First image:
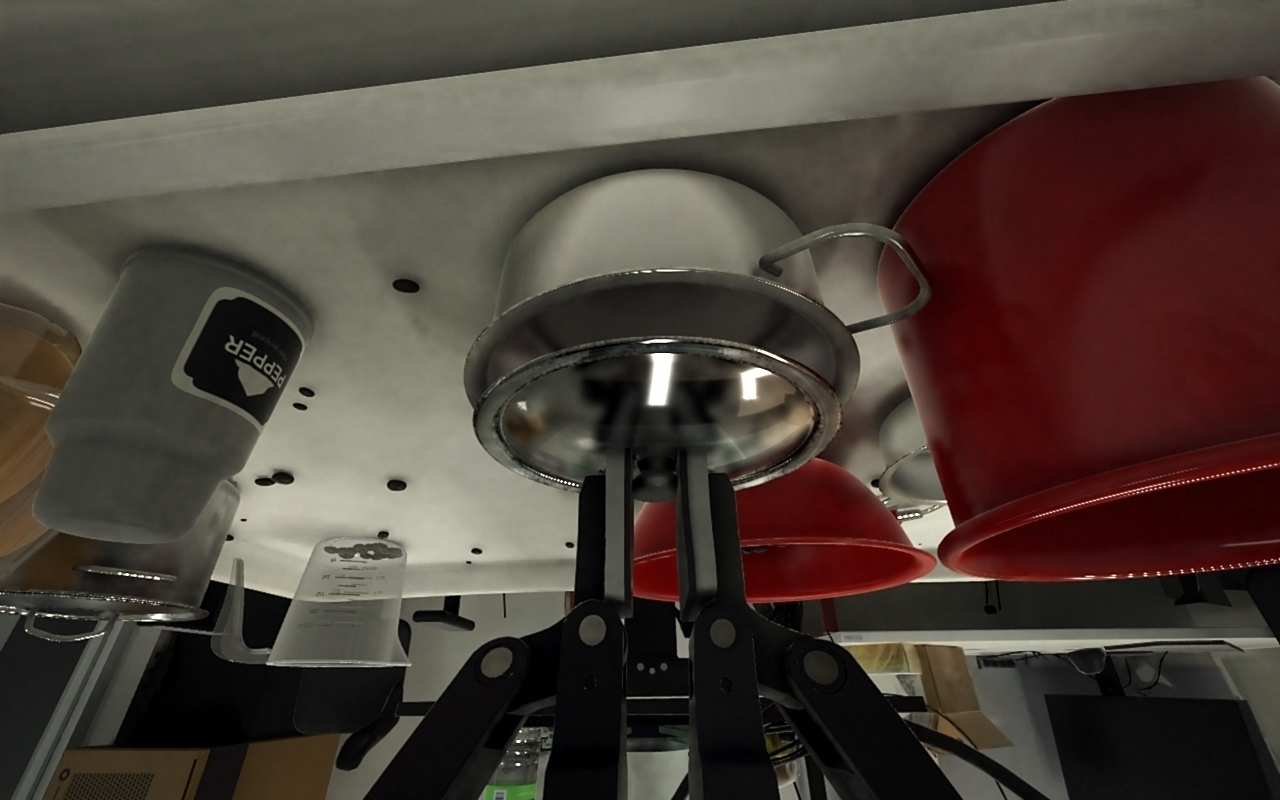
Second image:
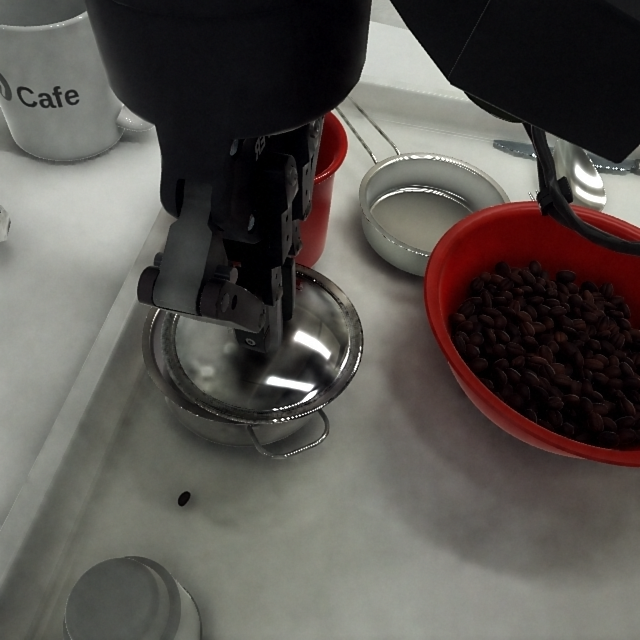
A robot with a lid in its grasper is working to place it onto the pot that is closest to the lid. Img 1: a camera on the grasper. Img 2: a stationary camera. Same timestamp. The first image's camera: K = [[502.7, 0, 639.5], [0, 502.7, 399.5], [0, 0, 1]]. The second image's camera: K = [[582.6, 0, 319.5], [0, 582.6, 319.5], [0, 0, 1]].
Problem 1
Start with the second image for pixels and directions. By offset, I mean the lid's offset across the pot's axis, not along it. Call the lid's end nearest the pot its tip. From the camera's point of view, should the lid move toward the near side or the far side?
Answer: Toward the far side.
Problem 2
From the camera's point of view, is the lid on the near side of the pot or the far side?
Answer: The near side.
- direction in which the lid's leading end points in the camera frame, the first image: [-0.01, -0.87, 0.49]
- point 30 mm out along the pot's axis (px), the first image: (664, 517)
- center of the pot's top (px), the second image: (245, 333)
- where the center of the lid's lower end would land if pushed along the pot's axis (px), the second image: (263, 340)
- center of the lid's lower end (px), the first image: (655, 435)
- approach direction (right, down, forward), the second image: [-0.09, 0.60, 0.80]
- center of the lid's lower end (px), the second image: (263, 334)
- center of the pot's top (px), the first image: (660, 405)
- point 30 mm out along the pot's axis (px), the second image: (244, 294)
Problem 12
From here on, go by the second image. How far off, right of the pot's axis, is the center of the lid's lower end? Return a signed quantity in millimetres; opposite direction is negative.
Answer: 9
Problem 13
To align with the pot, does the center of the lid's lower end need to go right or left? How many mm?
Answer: left, 9 mm
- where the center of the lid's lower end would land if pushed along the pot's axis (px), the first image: (655, 421)
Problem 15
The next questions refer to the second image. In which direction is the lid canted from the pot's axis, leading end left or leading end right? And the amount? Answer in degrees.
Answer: left, 0.5°
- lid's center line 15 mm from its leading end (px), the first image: (656, 487)
